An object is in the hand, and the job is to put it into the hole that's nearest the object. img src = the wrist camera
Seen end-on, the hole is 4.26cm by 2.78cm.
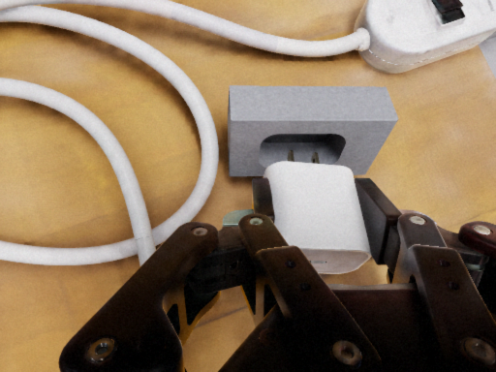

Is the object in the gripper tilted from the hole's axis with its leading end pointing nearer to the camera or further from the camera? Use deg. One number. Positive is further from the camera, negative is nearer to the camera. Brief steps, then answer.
If it were straight, the object would be seen about 53° from end-on
It's seen about 52° from end-on
Its tail end leans 53 - 52 = 1° nearer to the camera, so its leading end points further from the camera
Answer: 1
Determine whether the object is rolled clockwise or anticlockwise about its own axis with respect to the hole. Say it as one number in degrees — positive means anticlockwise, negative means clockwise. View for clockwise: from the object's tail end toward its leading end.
-6
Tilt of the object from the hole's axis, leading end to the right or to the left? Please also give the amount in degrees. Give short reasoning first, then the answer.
Leading end at x=301, y=153
50 mm back along its center line: x=314, y=244
If it were straight, that would be at x=318, y=245
The difference has a component of 3.4 px to the left
At about 2.37 px/mm, that's 3.4 / 2.37 = 1.4 mm
Its tail end leans asin(1.4 / 50) = 2° that way, so its leading end points to the right
Answer: right, 2°
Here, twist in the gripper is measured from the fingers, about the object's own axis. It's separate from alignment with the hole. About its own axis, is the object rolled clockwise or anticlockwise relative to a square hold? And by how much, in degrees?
clockwise, 8°
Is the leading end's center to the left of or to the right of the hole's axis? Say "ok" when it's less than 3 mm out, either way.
ok
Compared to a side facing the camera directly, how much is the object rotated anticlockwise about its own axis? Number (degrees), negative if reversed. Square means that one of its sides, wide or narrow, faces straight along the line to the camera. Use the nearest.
-21
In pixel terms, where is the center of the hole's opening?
x=301, y=152
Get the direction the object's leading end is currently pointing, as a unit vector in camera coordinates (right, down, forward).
[-0.02, -0.83, 0.55]
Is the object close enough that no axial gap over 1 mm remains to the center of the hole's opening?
yes
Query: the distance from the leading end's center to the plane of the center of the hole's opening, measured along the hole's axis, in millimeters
0.4 mm
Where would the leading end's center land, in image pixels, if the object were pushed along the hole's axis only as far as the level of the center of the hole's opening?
x=301, y=152
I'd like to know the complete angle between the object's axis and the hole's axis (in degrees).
2°
